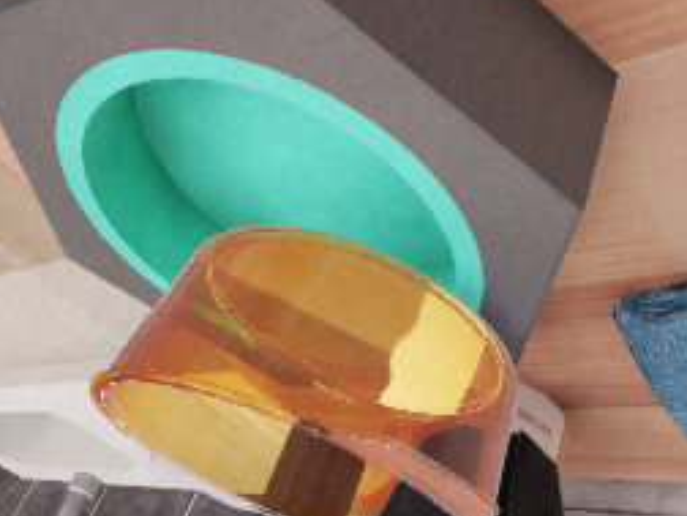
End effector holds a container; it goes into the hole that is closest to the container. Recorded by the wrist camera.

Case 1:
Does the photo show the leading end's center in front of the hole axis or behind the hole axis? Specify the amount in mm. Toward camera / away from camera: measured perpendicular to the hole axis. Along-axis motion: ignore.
behind, 11 mm
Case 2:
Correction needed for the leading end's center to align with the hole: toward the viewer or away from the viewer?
toward
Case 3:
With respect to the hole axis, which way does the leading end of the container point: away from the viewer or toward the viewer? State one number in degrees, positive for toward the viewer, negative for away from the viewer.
5
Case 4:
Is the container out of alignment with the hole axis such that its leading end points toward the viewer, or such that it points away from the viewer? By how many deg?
toward, 5°
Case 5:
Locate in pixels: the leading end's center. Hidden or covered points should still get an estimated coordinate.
(356, 330)
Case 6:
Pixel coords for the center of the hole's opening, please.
(267, 241)
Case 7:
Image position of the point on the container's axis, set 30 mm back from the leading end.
(304, 446)
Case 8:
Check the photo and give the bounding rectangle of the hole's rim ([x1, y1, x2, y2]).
[81, 77, 455, 353]
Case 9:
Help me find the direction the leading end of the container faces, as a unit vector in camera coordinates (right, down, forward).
[0.36, -0.84, 0.40]
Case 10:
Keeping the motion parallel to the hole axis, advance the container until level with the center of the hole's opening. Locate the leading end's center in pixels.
(362, 316)
